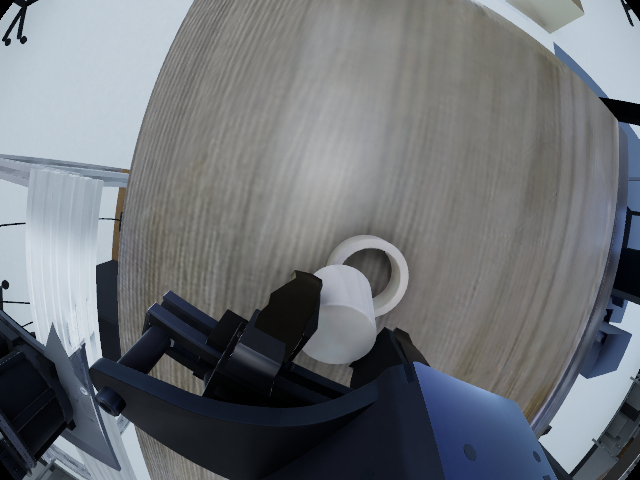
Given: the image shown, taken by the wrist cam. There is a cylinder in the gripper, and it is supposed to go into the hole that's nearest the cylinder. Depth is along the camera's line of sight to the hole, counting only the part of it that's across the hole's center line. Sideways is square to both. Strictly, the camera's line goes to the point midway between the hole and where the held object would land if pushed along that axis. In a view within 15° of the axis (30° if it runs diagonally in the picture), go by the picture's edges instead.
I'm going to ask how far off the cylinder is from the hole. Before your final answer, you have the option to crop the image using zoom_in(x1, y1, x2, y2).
zoom_in(250, 190, 460, 400)
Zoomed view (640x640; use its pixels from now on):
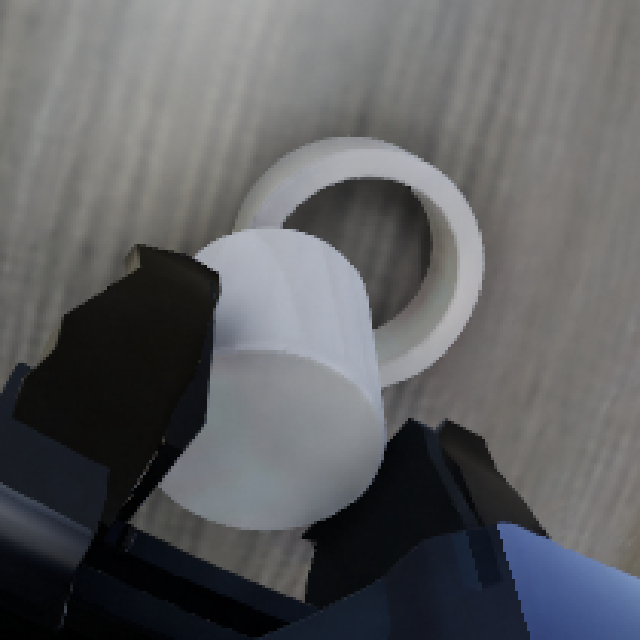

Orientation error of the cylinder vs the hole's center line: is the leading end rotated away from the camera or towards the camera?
Towards

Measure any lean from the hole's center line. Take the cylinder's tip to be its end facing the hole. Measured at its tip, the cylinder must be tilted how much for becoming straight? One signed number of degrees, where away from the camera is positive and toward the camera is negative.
+6°

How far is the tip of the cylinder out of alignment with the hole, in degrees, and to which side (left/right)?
13 degrees, right
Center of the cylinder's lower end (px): (270, 315)
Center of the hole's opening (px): (365, 276)
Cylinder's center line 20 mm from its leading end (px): (264, 397)
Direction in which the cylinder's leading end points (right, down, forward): [0.10, -0.34, 0.94]
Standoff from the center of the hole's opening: 9 mm
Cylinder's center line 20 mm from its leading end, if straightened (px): (289, 369)
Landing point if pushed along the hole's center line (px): (262, 296)
